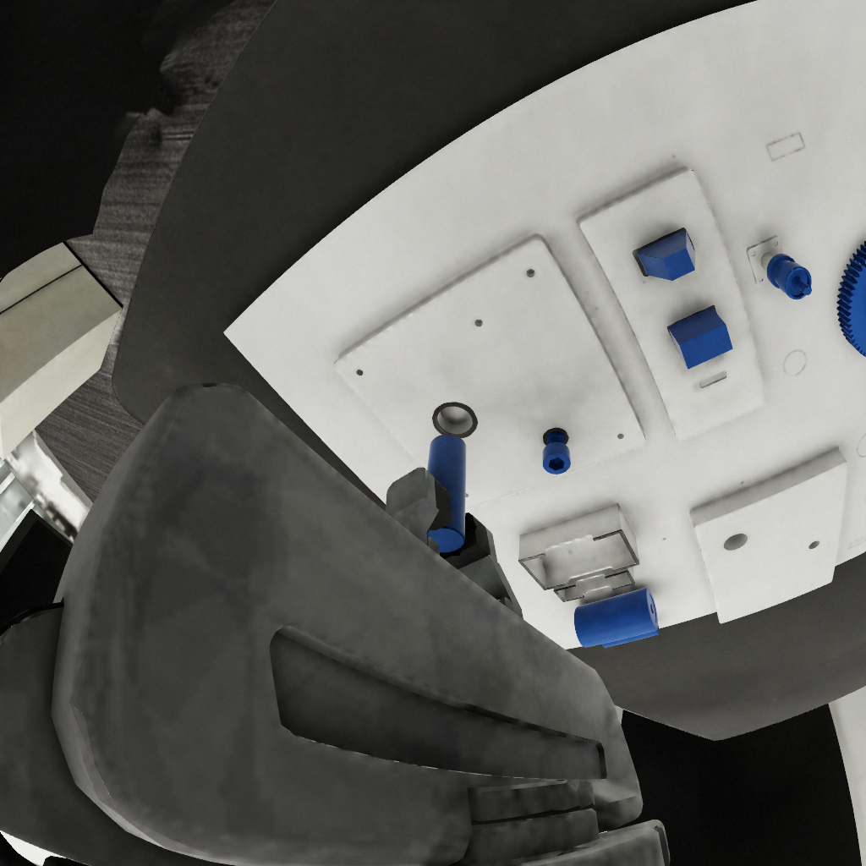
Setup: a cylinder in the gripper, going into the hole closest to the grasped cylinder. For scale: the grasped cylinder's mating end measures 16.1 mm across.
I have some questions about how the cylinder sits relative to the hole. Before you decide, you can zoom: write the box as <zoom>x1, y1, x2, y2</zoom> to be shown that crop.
<zoom>360, 360, 570, 570</zoom>
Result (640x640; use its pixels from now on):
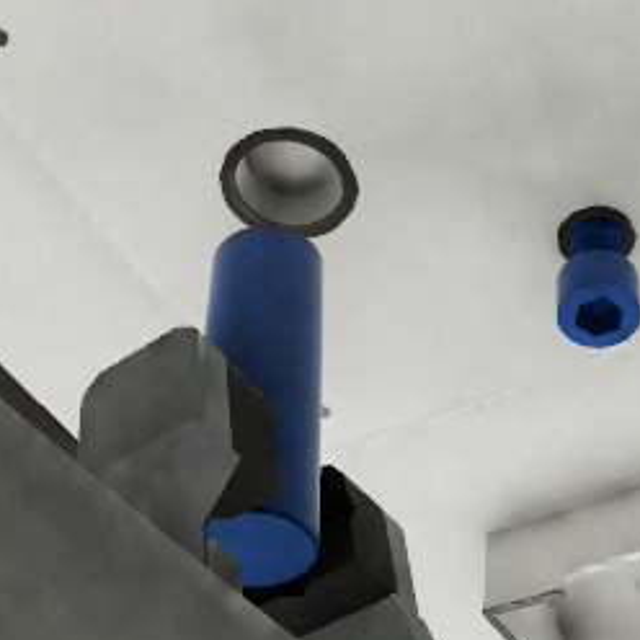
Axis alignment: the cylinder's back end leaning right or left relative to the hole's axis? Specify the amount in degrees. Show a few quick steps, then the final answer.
Leading end at [267, 265]
30 mm back along its center line: [260, 423]
If it were straight, that would be at [230, 418]
The difference has a component of 30.3 px right
At about 7.89 px/mm, that's 30.3 / 7.89 = 3.8 mm
Its back end leans asin(3.8 / 30) = 7° that way, so its leading end points left
Final answer: right, 7 degrees
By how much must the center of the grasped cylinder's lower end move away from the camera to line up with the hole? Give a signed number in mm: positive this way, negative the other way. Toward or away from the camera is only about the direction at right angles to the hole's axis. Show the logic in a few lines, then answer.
Leading end at [267, 265], hole at [288, 185]
Gap along the axis ≈ 21.5 mm
Pushed straight in, it lands at [289, 176]
Its miss has a component of 9.2 px closer to the camera
Scale that way ≈ 5.06 px/mm
Offset = 9.2 / 5.06 = 1.8 mm
Final answer: 1.8
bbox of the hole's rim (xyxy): [234, 141, 342, 228]
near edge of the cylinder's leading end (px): [277, 223]
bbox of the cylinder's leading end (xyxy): [211, 222, 323, 306]
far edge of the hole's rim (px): [278, 226]
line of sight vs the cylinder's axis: 42 degrees
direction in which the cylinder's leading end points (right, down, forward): [0.06, -0.64, 0.77]
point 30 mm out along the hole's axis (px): [257, 314]
